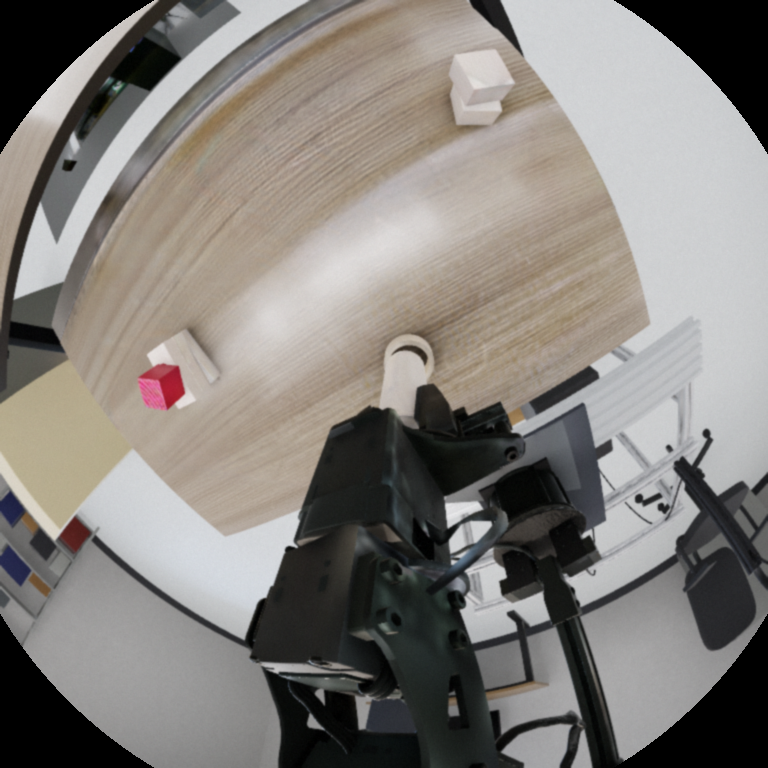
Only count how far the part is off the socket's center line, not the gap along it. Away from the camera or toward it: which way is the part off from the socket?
toward
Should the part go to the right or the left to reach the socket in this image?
The right
